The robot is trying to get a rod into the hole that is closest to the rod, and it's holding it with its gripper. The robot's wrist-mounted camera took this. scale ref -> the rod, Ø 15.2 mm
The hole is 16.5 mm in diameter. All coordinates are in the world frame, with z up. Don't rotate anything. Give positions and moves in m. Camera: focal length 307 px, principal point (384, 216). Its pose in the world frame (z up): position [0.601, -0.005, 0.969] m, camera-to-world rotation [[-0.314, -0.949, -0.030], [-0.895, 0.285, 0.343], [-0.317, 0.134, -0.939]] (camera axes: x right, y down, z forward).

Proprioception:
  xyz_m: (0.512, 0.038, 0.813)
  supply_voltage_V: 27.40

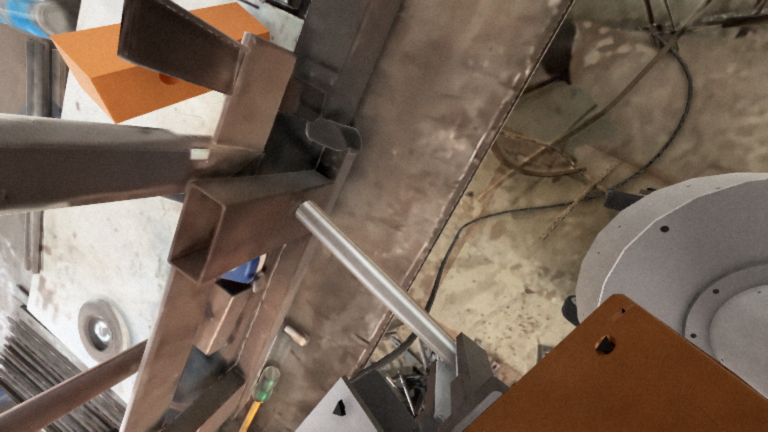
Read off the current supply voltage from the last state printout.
27.40 V
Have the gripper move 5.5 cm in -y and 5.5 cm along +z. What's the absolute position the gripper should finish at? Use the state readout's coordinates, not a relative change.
(0.512, -0.017, 0.868)
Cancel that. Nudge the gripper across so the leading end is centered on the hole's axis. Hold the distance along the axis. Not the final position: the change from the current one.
(0.002, -0.004, 0.004)
